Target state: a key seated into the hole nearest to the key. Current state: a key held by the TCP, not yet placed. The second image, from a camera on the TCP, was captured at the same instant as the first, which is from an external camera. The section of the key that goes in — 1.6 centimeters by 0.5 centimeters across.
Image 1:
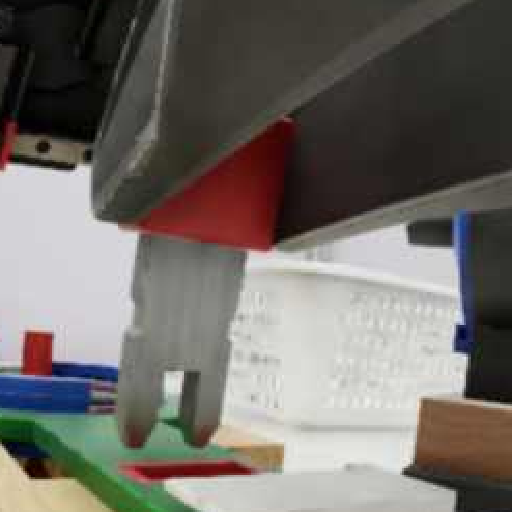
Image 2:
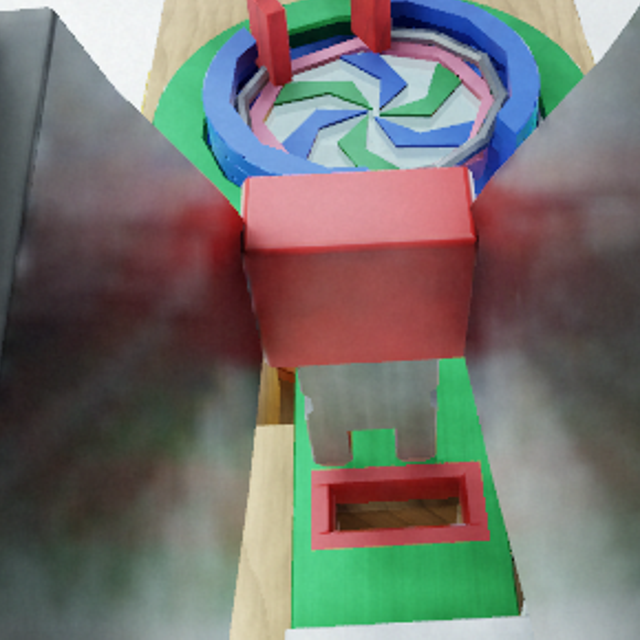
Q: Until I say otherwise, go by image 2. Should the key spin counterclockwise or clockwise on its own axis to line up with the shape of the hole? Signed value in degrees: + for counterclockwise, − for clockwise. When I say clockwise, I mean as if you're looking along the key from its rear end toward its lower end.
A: 0
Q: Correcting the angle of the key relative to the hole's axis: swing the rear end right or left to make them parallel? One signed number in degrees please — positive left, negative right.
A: 0
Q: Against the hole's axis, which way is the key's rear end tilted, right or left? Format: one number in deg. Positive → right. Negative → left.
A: 0
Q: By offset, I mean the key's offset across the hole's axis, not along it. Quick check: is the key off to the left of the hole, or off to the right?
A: It's off to the left.
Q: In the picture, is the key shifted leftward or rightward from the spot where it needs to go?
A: It's shifted leftward.
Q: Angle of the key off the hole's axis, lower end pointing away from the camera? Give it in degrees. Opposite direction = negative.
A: 7
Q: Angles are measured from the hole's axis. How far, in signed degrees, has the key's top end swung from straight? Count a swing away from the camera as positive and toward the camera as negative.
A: -7°
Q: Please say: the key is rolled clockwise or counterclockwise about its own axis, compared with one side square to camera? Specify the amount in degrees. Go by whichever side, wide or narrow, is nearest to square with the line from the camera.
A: Clockwise, 1°
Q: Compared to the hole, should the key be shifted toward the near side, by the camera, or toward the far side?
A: Toward the near side, 6.0 mm.
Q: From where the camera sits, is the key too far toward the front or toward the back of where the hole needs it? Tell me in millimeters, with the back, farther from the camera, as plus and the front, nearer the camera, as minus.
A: +6.0 mm
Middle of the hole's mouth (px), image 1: [196, 470]
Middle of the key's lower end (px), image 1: [164, 446]
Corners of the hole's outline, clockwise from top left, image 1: [134, 467], [235, 463], [257, 473], [151, 478]
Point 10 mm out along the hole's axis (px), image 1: [202, 404]
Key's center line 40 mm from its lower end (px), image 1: [204, 183]
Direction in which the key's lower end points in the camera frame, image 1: [-0.17, 0.96, 0.21]
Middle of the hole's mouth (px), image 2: [397, 504]
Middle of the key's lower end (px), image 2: [374, 456]
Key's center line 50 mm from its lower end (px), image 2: [359, 219]
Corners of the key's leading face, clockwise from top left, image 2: [321, 448], [427, 442], [429, 465], [321, 471]
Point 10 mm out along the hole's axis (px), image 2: [396, 462]
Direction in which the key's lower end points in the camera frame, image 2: [0.02, 0.58, 0.81]
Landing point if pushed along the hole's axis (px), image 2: [375, 467]
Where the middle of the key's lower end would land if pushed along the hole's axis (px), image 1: [163, 462]
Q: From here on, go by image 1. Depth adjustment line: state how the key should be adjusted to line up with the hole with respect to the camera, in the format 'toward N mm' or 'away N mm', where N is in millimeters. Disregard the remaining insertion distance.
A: toward 4.1 mm
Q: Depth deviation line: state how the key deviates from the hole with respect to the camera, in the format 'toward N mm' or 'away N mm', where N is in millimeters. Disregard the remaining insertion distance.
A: away 4.1 mm
